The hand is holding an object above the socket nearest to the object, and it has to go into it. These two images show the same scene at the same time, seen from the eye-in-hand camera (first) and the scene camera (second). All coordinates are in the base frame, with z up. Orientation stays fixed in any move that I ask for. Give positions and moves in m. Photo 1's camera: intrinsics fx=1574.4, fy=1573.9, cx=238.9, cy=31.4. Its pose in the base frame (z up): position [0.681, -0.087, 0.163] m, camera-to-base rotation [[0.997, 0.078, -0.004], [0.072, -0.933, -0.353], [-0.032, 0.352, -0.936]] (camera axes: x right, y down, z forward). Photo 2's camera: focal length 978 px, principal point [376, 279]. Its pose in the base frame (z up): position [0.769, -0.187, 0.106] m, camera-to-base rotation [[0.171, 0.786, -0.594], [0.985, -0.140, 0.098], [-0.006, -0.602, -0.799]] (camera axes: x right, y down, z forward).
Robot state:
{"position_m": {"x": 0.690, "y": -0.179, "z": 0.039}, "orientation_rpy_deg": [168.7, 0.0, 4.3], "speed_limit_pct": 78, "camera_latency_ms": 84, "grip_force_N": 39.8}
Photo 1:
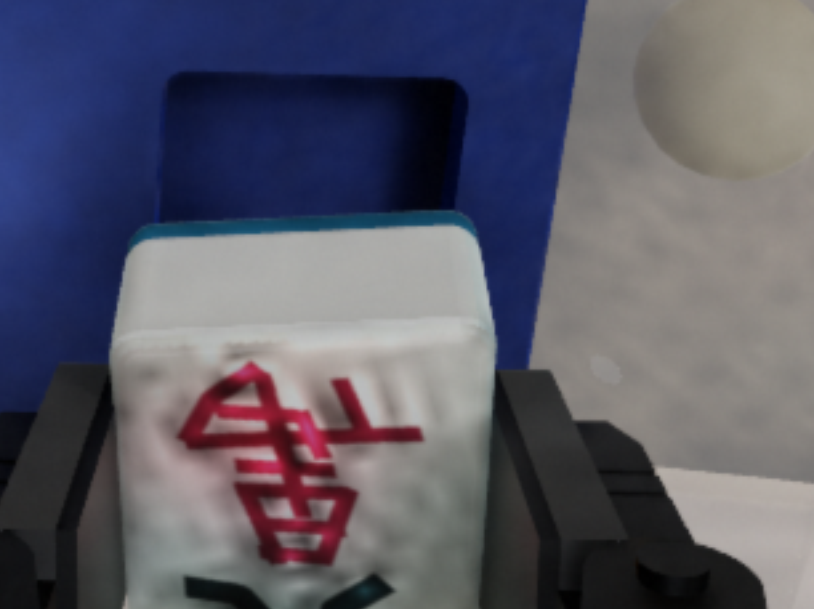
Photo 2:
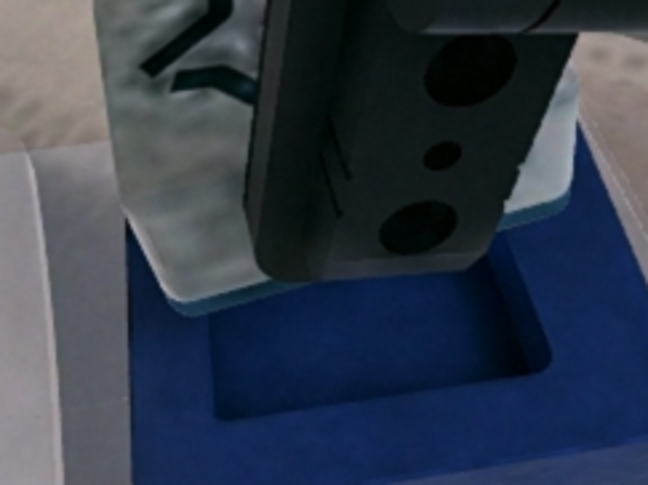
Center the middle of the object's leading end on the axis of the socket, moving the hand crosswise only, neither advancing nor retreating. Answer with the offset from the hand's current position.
{"x": 0.000, "y": 0.002, "z": 0.000}
